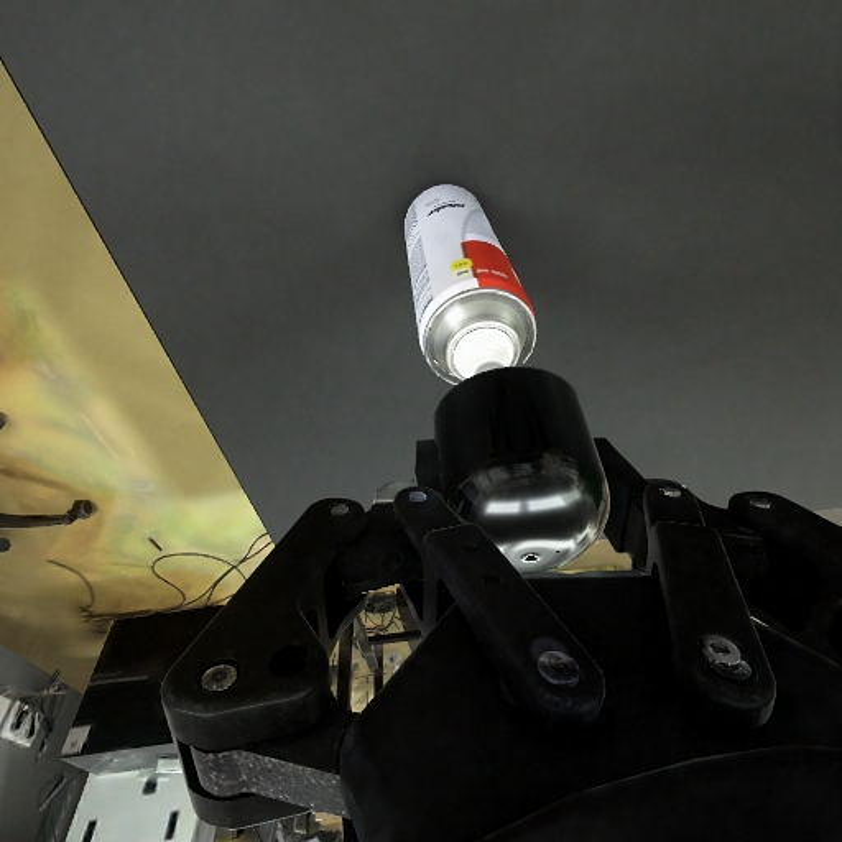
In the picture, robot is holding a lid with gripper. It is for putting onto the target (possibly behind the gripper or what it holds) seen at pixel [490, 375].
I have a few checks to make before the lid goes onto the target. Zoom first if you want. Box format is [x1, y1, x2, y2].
[390, 330, 620, 560]
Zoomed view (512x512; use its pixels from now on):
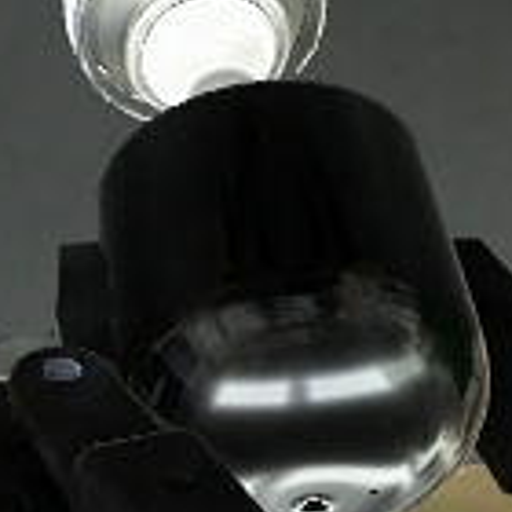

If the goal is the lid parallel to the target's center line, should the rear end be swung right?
Yes

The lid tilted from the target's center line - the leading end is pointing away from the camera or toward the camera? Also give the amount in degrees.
Toward, 4 degrees

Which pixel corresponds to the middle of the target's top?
(223, 99)

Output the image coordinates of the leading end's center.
(258, 202)

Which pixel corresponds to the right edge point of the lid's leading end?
(425, 164)

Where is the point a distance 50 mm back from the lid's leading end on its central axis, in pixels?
(310, 486)

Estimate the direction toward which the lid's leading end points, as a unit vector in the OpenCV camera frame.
[-0.02, -0.74, 0.68]

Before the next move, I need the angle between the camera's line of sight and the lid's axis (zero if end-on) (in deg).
49 degrees

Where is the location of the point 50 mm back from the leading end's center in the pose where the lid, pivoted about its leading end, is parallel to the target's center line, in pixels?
(340, 465)

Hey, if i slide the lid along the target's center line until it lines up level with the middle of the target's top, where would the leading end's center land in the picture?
(225, 98)

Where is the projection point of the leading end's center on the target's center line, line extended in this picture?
(255, 203)
